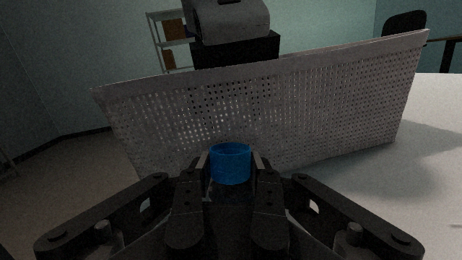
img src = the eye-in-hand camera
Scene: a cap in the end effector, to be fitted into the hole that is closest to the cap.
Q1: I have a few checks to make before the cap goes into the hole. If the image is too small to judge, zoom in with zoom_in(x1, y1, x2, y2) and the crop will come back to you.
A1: zoom_in(180, 130, 280, 230)
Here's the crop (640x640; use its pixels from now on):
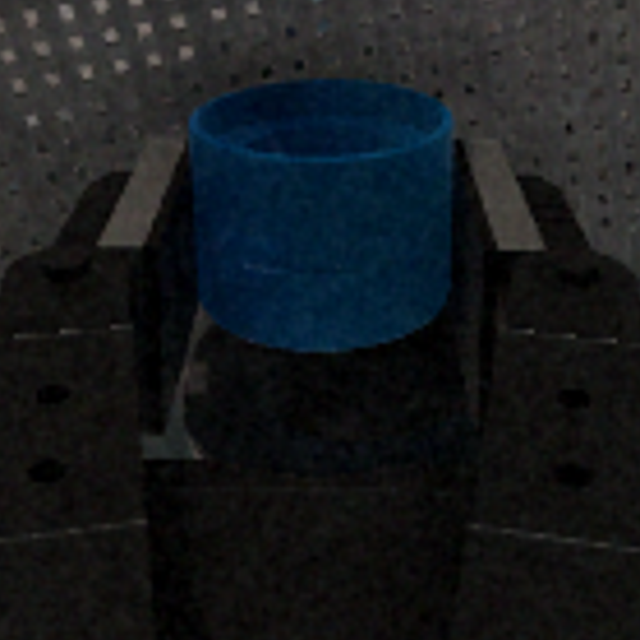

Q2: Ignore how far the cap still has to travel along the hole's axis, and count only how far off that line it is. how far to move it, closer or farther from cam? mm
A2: farther, 3.6 mm

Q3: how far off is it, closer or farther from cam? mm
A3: closer, 3.6 mm

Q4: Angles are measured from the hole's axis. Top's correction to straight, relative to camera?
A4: 9° toward the camera.

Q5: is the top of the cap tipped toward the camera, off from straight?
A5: no

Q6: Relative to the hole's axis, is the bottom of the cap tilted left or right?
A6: left

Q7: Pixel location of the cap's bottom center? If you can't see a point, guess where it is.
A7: [325, 294]

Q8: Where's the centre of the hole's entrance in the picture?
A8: [380, 350]

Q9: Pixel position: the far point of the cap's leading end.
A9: [315, 242]

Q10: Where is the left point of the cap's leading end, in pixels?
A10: [199, 299]

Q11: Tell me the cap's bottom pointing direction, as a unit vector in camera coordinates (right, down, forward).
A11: [0.02, 0.98, 0.20]

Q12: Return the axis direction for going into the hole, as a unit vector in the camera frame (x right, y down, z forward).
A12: [0.17, 0.92, 0.35]

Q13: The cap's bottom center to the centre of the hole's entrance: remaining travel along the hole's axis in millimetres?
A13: 13.3 mm

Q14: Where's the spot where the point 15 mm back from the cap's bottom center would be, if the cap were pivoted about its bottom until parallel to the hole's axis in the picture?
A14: [305, 195]

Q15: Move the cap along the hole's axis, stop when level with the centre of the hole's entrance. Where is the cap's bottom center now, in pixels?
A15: [341, 375]
